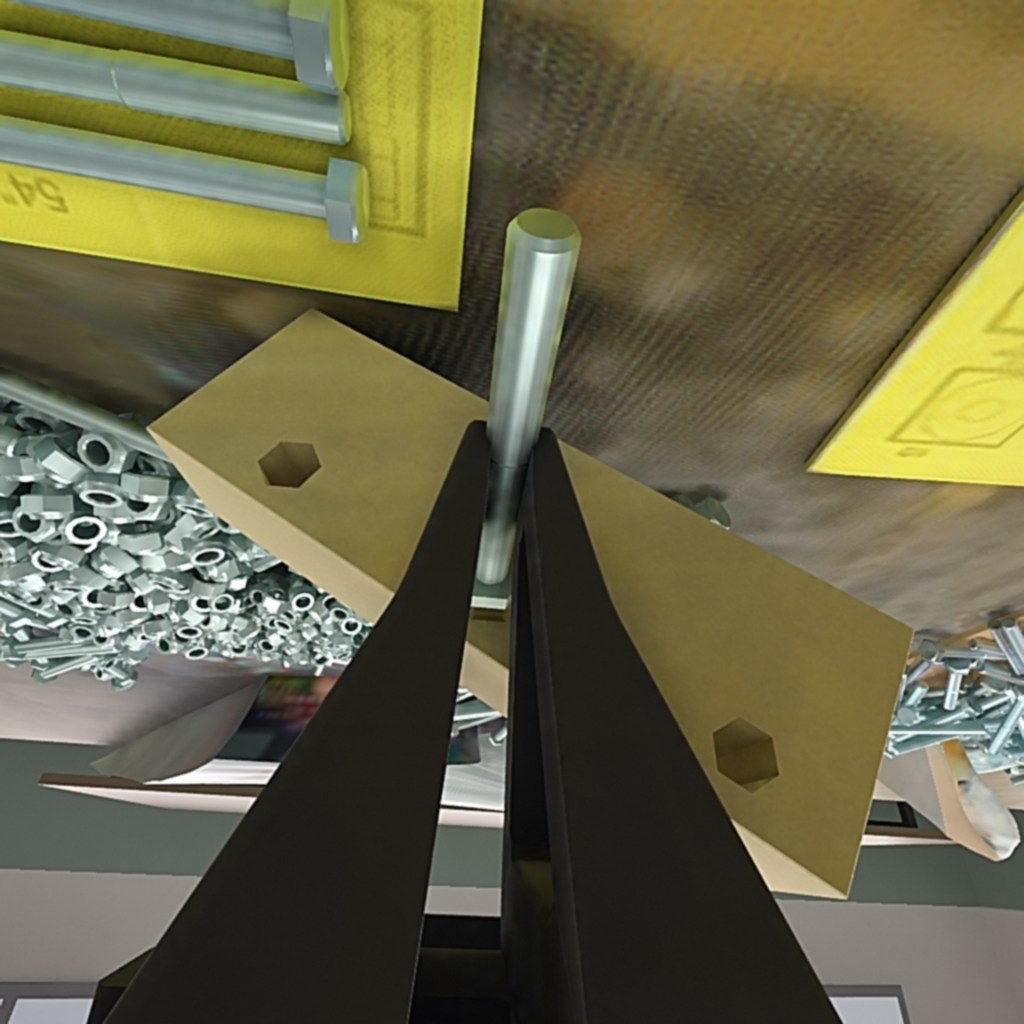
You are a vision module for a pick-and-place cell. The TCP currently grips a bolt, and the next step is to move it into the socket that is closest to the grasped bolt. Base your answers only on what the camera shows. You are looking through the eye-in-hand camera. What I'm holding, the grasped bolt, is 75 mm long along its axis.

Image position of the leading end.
(488, 581)
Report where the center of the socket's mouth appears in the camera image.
(489, 591)
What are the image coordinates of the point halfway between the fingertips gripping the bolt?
(508, 442)
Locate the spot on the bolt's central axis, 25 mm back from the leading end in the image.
(499, 513)
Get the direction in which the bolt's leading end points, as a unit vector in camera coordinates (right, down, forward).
[-0.11, 0.58, 0.81]
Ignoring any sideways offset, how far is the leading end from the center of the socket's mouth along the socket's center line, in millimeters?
5.5 mm
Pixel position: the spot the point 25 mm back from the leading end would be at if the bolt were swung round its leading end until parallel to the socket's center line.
(492, 519)
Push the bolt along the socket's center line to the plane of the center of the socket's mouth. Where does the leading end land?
(488, 591)
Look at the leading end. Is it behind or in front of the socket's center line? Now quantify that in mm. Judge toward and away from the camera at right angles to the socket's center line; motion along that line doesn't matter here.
0.1 mm in front
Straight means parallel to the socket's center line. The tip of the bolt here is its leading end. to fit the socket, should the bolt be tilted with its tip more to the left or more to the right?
right
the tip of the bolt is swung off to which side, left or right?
left
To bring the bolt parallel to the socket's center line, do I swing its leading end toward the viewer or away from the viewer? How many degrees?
3° away
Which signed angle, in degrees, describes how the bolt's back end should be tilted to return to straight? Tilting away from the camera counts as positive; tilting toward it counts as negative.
-3°
